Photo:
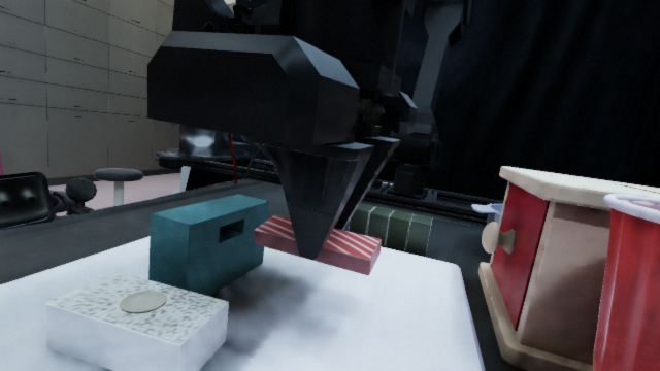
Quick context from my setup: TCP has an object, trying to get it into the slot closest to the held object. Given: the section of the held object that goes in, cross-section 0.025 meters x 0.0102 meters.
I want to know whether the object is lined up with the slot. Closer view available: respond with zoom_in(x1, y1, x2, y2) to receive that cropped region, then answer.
zoom_in(160, 130, 370, 340)
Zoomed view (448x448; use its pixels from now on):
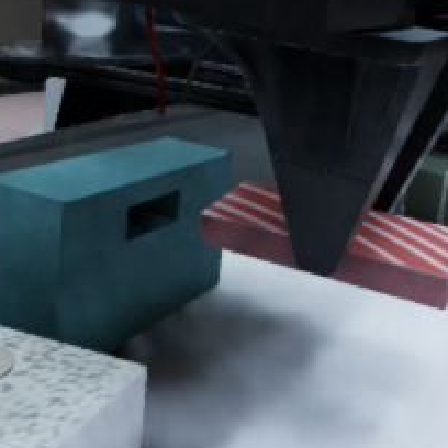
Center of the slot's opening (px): (154, 214)
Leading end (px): (223, 210)
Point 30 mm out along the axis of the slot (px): (236, 236)
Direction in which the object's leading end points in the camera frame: [-0.92, -0.17, 0.36]
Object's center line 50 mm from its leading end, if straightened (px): (374, 249)
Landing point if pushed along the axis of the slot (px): (162, 194)

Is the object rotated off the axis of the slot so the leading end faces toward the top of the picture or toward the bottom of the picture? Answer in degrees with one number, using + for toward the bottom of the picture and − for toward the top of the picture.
0

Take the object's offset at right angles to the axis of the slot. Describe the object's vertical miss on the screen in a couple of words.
Too far up

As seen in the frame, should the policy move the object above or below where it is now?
Below

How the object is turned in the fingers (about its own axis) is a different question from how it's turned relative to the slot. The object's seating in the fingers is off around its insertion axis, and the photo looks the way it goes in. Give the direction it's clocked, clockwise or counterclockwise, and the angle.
counterclockwise, 9°

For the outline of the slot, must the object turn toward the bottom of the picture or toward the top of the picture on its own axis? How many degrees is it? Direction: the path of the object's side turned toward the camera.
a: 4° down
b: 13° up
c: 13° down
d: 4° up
b

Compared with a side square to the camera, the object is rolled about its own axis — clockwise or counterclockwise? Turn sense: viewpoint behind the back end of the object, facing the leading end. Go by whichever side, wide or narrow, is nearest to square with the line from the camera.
Counterclockwise
